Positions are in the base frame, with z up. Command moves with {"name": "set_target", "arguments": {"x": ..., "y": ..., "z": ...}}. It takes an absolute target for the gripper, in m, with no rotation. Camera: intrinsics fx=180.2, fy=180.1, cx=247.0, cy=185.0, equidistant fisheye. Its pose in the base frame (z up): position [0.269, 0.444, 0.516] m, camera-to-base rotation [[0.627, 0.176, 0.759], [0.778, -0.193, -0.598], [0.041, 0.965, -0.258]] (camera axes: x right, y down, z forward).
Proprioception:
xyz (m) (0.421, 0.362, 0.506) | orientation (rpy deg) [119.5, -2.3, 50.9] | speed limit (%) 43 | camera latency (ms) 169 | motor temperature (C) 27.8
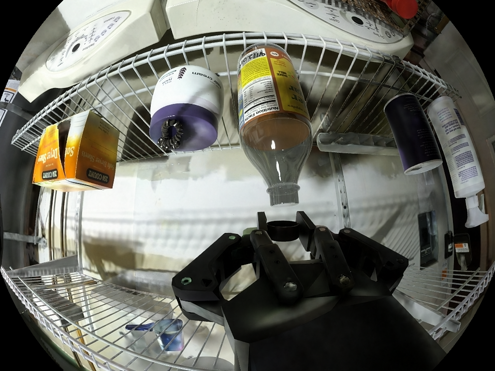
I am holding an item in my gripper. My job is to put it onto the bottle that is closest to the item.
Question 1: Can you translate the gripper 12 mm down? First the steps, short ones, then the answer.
Now at (0.421, 0.362, 0.506)
Move by (0.000, 0.000, -0.012)
x: 0.421 + 0.000 = 0.421
y: 0.362 + 0.000 = 0.362
z: 0.506 - 0.012 = 0.494
Answer: {"name": "set_target", "arguments": {"x": 0.421, "y": 0.362, "z": 0.494}}
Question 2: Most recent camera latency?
169 ms
